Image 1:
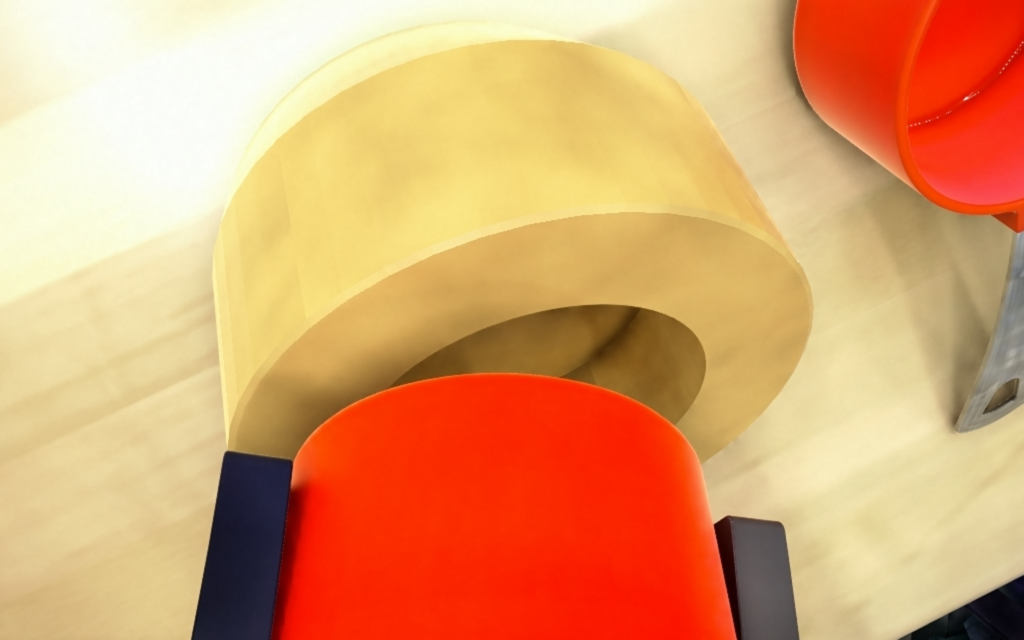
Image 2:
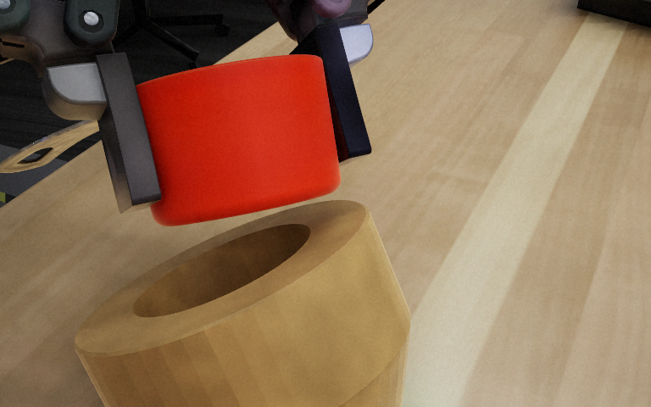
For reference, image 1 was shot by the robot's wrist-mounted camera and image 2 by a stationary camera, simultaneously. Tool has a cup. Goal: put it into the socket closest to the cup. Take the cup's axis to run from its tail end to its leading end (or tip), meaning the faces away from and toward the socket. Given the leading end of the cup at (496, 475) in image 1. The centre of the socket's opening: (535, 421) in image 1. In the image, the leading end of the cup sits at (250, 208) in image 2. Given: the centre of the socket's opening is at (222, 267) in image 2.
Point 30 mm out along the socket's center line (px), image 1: (600, 618)
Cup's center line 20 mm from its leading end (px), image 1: (496, 632)
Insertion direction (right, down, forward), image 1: [-0.26, -0.77, 0.58]
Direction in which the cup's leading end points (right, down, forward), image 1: [-0.01, -0.79, 0.62]
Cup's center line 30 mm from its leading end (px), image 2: (227, 97)
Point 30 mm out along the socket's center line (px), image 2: (176, 167)
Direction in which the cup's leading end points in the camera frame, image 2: [0.19, 0.98, 0.07]
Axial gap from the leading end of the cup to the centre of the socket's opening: 12.6 mm
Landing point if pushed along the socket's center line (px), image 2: (269, 250)
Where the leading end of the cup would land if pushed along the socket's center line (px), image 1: (473, 394)
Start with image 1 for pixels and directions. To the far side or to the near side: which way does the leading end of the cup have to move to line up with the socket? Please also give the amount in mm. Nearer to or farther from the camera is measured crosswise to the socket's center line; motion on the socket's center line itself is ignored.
Far side, 12.2 mm
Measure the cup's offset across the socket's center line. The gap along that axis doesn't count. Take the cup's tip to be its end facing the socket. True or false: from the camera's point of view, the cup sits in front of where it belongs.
True
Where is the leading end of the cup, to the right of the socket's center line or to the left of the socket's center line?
Left
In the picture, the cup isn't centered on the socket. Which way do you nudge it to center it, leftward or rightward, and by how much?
Rightward, 7.2 mm
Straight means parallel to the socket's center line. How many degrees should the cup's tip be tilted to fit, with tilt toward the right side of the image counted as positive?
-14°
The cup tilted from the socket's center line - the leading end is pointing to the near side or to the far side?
Far side
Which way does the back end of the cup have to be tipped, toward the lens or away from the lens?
Away from the lens
